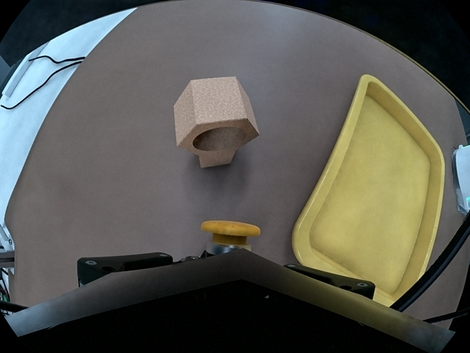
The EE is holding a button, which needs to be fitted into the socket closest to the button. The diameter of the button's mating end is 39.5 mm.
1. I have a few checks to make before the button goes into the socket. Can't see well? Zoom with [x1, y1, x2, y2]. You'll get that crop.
[120, 70, 320, 270]
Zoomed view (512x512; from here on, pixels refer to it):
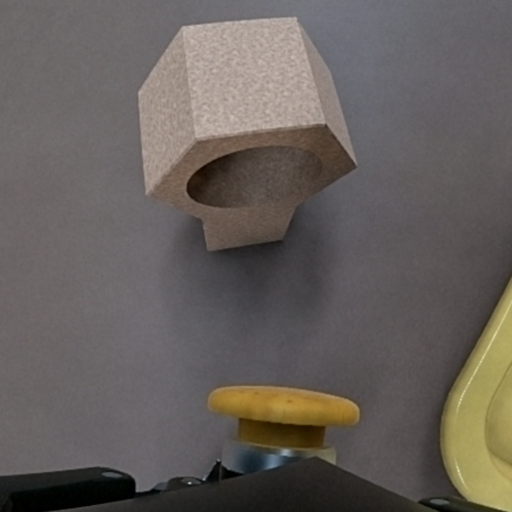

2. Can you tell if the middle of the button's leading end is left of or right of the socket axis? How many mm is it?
Left, 2.7 mm

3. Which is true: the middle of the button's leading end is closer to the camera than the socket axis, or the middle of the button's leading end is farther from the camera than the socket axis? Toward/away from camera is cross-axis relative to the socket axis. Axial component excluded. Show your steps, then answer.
Leading end at (285, 387), socket at (254, 180)
Gap along the axis ≈ 64.6 mm
Pushed straight in, it lands at (242, 163)
Its miss has a component of 19.2 px closer to the camera
Scale that way ≈ 1.41 px/mm
Offset = 19.2 / 1.41 = 13.6 mm
So: Closer

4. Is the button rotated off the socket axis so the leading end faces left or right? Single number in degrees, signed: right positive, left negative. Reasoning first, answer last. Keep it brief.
Leading end at (285, 387)
10 mm back along its center line: (281, 425)
If it were straight, that would be at (293, 424)
The difference has a component of 11.2 px left
At about 3.85 px/mm, that's 11.2 / 3.85 = 2.9 mm
Its back end leans asin(2.9 / 10) = 17° that way, so its leading end points right
So: 17
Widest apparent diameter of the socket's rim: 139 px
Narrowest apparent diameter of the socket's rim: 58 px
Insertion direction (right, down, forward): [-0.20, -0.96, 0.22]
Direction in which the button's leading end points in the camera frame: [0.09, -0.97, 0.22]
